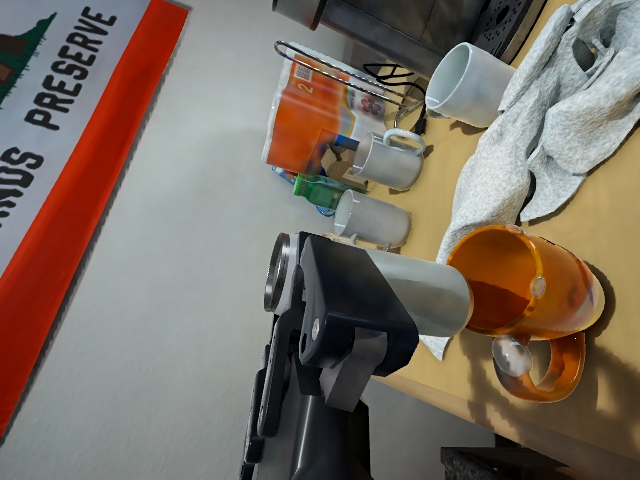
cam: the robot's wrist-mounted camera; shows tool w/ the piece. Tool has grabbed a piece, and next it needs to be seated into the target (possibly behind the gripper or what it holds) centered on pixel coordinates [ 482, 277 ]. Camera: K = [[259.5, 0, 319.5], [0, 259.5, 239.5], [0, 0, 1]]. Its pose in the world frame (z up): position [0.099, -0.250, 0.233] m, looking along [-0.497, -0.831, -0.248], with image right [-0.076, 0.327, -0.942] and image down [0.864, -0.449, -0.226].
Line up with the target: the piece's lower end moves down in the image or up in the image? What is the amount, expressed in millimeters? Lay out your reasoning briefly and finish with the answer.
Leading end at x=450, y=301, target at x=482, y=277
Gap along the axis ≈ 11.1 mm
Pushed straight in, it lands at x=461, y=303
Its miss has a component of 30.3 px down in the image
Scale that way ≈ 1.23 px/mm
Offset = 30.3 / 1.23 = 24.6 mm
Final answer: 24.6 mm up
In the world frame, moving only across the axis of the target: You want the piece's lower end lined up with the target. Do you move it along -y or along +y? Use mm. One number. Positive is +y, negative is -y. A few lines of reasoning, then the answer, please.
Move down in the image ≈ -24.6 mm, along [0.89, -0.45, 0.00]
Move farther from the camera ≈ -15.4 mm, along [-0.45, -0.89, 0.00]
y: -24.6 × -0.45 + -15.4 × -0.89 = 24.8 mm
Final answer: 24.8
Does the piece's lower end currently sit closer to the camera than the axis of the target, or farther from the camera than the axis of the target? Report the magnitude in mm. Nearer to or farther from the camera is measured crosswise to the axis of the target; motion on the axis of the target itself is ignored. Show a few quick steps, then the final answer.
Leading end at x=450, y=301, target at x=482, y=277
Gap along the axis ≈ 11.1 mm
Pushed straight in, it lands at x=461, y=303
Its miss has a component of 15.9 px farther from the camera
Scale that way ≈ 1.03 px/mm
Offset = 15.9 / 1.03 = 15.4 mm
Final answer: 15.4 mm farther
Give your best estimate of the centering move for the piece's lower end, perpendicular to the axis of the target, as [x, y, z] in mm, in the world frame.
[-14.9, 24.9, 0.0]
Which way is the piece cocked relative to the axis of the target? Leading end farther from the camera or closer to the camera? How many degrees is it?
2° farther
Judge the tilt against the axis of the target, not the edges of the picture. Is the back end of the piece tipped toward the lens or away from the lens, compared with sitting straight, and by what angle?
Toward the lens, 2°
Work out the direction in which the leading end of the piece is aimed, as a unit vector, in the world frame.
[-0.03, -0.02, -1.00]
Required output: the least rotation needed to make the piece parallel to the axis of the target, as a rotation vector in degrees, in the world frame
[1, -2, 0]
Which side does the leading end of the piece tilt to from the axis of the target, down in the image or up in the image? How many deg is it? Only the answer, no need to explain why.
1° up
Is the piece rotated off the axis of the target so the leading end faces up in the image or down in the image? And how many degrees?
1° up
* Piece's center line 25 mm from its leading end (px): x=425, y=297
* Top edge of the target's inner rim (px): x=491, y=228
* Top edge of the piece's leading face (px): x=455, y=273
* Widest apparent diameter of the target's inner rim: 102 px
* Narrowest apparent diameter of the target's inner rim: 89 px
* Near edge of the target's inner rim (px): x=535, y=285
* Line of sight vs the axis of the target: 43°
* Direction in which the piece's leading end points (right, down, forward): [0.94, 0.20, 0.28]
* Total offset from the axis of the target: 29.0 mm
